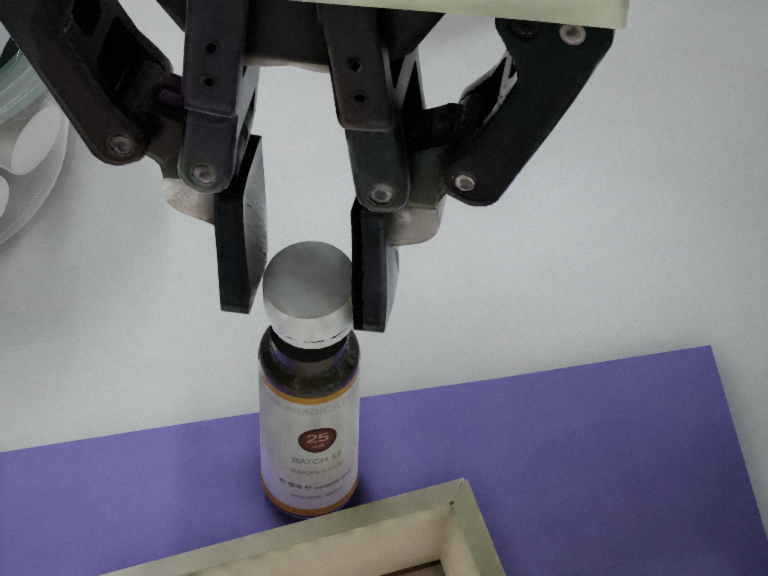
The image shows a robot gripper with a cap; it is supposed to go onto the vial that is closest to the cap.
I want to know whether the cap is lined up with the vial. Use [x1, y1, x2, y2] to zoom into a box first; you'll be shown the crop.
[220, 260, 390, 430]
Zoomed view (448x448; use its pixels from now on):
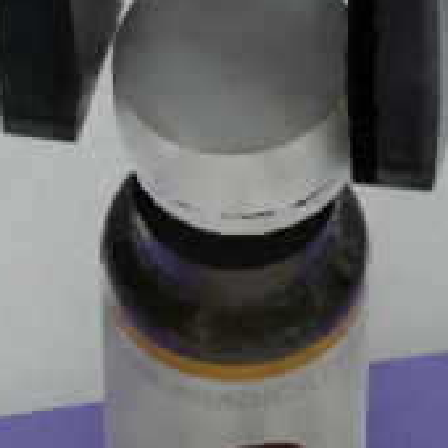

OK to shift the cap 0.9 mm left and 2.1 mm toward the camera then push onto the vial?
No. That move goes the wrong way. Tilt the cap's tail end 3.9 deg right, pivoting on its lower end. Shift the cap 0.9 mm left and 2.1 mm away from the camera. Then guide it straight on.
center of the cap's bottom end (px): [246, 134]
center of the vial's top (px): [235, 182]
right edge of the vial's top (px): [339, 182]
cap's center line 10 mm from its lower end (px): [238, 72]
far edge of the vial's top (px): [235, 96]
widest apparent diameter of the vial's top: 208 px
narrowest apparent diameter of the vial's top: 171 px
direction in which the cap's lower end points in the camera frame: [0.05, 0.54, 0.84]
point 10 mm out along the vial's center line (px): [235, 119]
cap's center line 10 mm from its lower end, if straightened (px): [246, 69]
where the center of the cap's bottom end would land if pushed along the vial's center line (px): [246, 203]
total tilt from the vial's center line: 4.3 deg
